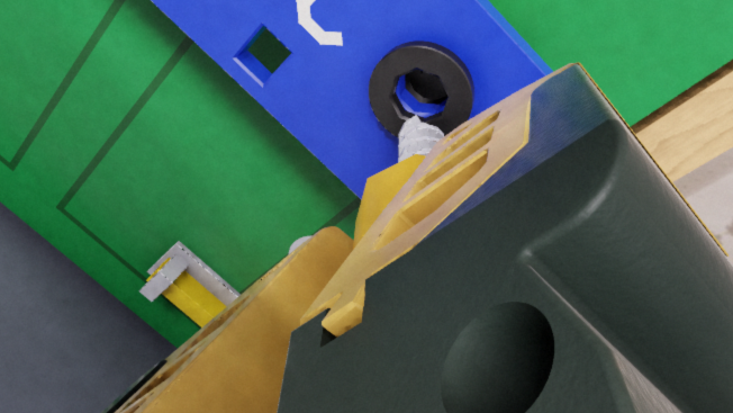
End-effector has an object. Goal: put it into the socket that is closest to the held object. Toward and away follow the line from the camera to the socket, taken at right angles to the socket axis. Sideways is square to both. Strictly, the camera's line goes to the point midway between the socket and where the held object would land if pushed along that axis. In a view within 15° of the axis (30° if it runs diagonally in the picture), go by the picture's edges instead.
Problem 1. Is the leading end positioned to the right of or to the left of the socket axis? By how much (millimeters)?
right, 4.1 mm
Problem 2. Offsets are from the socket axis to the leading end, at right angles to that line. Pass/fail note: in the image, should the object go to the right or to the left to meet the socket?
To the left
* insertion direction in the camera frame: [0.24, -0.45, 0.86]
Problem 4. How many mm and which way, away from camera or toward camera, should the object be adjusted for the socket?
6.5 mm toward the camera.
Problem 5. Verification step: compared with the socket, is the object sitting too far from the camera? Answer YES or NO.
YES
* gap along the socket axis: 2.3 mm
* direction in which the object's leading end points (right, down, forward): [-0.01, -0.53, 0.85]
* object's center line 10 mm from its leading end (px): [422, 157]
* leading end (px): [420, 133]
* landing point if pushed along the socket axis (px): [423, 128]
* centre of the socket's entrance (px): [419, 97]
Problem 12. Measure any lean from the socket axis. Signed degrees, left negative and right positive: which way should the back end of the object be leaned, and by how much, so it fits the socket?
-15°
